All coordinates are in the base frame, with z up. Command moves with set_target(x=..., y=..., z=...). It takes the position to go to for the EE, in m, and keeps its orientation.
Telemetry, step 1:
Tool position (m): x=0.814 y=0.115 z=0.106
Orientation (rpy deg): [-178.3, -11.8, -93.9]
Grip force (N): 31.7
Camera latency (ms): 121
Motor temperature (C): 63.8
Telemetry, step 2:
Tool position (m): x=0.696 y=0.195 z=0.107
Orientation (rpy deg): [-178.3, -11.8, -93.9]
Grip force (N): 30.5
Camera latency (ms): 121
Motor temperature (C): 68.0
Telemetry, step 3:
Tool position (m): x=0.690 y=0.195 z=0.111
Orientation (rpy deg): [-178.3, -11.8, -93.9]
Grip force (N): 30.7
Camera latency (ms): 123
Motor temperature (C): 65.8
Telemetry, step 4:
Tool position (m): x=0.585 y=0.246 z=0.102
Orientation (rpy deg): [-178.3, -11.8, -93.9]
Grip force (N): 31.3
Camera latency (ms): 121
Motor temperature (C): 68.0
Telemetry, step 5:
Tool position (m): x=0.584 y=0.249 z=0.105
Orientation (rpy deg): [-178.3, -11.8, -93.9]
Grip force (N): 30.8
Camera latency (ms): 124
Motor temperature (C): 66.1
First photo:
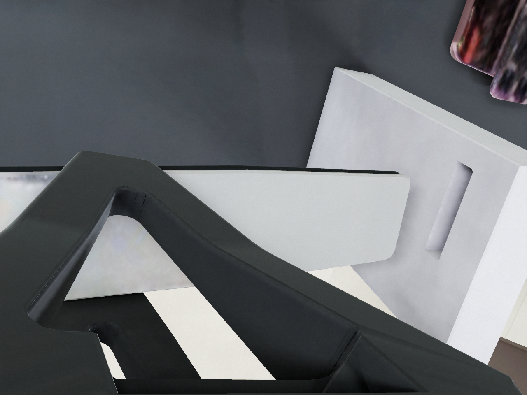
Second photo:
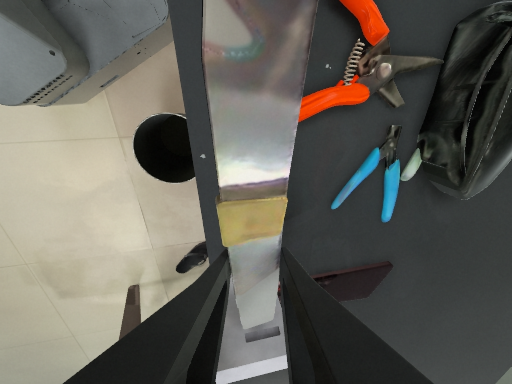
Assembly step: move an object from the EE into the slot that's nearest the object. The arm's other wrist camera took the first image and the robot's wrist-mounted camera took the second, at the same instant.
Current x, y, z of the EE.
x=0.584 y=0.249 z=0.105
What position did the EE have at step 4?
x=0.585 y=0.246 z=0.102
